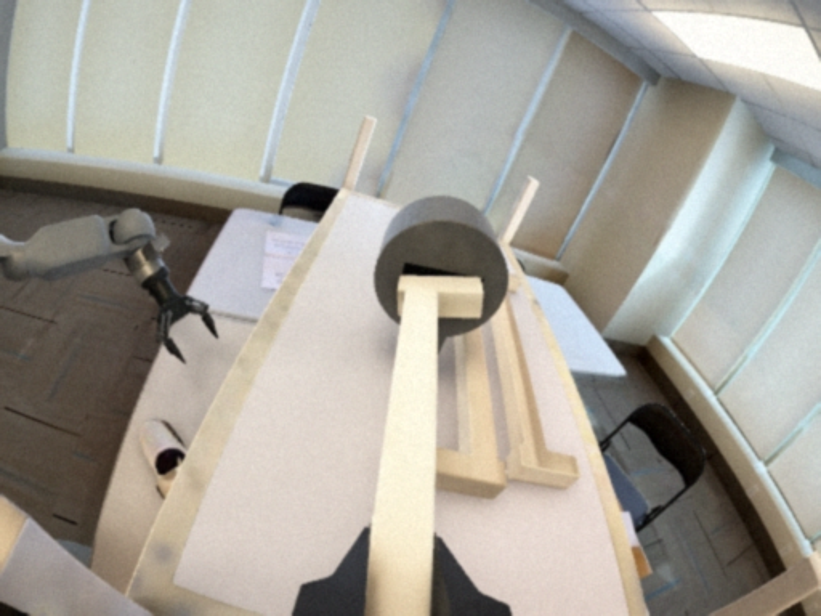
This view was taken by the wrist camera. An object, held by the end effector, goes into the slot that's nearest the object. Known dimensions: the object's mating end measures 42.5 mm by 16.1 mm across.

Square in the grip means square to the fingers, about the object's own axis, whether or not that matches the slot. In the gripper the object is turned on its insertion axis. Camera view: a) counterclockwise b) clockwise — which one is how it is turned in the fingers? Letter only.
a

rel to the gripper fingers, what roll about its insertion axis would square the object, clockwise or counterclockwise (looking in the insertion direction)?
clockwise

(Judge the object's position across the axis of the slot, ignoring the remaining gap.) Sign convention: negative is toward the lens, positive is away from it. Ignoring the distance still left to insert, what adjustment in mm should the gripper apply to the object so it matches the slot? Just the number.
-2.3

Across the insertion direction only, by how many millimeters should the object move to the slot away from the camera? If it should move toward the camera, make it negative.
-2.3 mm

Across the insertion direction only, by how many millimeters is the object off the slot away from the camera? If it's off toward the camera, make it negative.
+2.3 mm

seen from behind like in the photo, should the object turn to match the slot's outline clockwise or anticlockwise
clockwise

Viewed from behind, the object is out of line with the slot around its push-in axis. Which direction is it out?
Counterclockwise

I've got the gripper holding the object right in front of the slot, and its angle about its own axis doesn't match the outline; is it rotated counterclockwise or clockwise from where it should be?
It's rotated 12° counterclockwise from where it should be.
